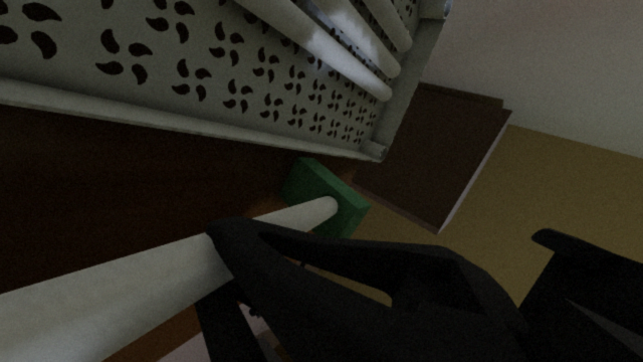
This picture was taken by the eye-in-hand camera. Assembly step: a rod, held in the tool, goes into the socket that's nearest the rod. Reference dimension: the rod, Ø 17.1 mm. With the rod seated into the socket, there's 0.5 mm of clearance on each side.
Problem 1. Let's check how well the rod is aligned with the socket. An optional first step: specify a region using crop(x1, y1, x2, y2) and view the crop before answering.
crop(260, 150, 380, 270)
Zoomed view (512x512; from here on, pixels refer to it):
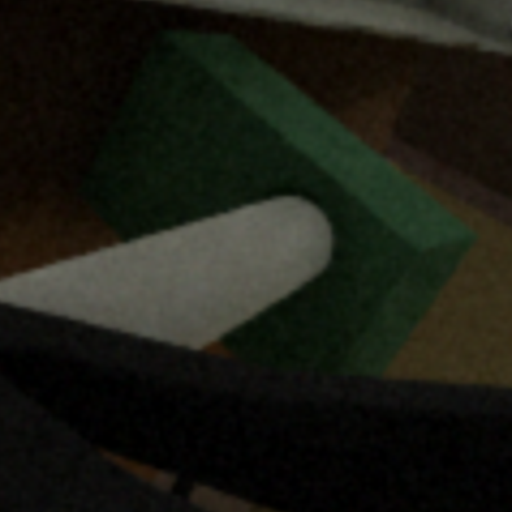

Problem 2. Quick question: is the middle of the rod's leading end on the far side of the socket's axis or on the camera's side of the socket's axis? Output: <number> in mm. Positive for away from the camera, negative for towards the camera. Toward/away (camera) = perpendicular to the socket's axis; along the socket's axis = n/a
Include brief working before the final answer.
Leading end at (289, 240), socket at (291, 230)
Gap along the axis ≈ 5.3 mm
Pushed straight in, it lands at (304, 237)
Its miss has a component of 12.4 px towards the camera
Scale that way ≈ 4.16 px/mm
Offset = 12.4 / 4.16 = 3.0 mm
Final answer: -3.0

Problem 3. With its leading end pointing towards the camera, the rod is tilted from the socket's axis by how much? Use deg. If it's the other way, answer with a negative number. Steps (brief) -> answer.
Leading end at (289, 240)
50 mm back along its center line: (188, 285)
If it were straight, that would be at (103, 274)
The difference has a component of 71.1 px towards the camera
At about 4.93 px/mm, that's 71.1 / 4.93 = 14.4 mm
Its back end leans asin(14.4 / 50) = 17° that way, so its leading end points away from the camera
Final answer: -17
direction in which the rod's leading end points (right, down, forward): [0.32, -0.03, 0.95]
